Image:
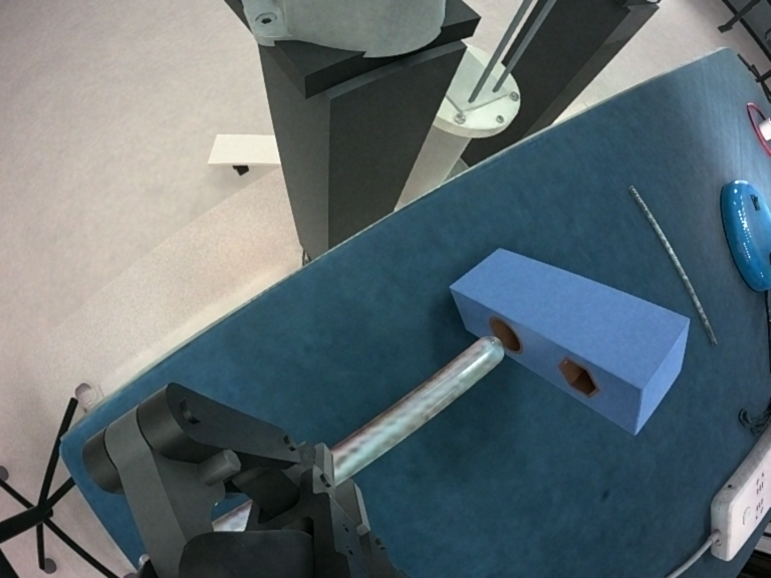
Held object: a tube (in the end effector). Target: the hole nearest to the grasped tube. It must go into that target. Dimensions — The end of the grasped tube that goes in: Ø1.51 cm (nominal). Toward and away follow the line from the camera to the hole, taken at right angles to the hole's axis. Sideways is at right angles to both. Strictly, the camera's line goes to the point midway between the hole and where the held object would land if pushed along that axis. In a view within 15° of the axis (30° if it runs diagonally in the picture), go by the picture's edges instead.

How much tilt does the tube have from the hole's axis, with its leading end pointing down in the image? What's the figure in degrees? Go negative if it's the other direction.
1

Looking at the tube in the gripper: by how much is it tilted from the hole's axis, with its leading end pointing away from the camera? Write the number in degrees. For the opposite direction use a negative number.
5

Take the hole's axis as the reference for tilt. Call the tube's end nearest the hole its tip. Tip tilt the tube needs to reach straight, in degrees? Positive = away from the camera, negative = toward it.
-5°
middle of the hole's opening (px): [505, 335]
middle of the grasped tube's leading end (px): [499, 342]
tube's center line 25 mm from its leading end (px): [462, 372]
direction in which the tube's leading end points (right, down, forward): [0.80, -0.52, 0.29]

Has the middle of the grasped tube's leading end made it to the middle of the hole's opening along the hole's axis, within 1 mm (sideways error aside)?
no
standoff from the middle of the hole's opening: 6 mm
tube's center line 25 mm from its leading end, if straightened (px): [462, 374]
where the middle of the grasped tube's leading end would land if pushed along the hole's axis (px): [508, 334]
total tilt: 5 deg
